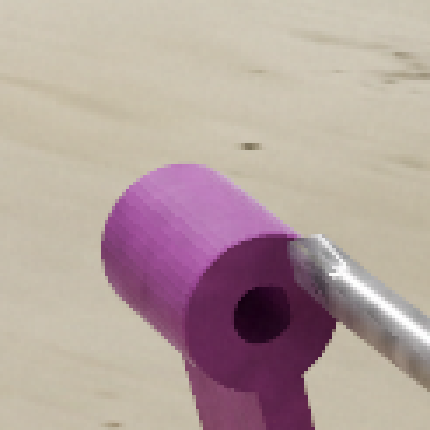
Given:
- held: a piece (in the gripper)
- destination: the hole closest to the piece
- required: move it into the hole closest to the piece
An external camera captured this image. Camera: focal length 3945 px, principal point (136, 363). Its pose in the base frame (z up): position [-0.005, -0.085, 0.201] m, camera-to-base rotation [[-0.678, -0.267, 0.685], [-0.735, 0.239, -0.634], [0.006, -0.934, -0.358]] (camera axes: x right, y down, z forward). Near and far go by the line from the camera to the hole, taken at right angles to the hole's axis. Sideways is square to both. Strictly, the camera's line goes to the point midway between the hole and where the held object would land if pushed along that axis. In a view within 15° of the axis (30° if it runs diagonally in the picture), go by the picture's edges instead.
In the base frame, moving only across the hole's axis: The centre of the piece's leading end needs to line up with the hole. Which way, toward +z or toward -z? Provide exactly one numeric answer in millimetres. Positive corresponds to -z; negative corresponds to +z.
7.3
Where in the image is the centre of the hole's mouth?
(263, 314)
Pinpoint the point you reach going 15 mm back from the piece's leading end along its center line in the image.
(354, 291)
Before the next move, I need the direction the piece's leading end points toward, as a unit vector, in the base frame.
[0.93, -0.37, -0.01]
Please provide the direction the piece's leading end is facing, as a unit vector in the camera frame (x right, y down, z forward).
[-0.36, -0.33, 0.87]
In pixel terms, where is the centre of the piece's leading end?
(293, 244)
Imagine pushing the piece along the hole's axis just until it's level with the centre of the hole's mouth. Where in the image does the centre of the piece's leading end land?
(291, 242)
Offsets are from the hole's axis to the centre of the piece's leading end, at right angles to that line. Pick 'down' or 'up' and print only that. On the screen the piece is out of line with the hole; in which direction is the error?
up
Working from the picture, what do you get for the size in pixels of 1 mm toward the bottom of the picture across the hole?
9.8
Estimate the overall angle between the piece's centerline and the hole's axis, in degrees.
0.4
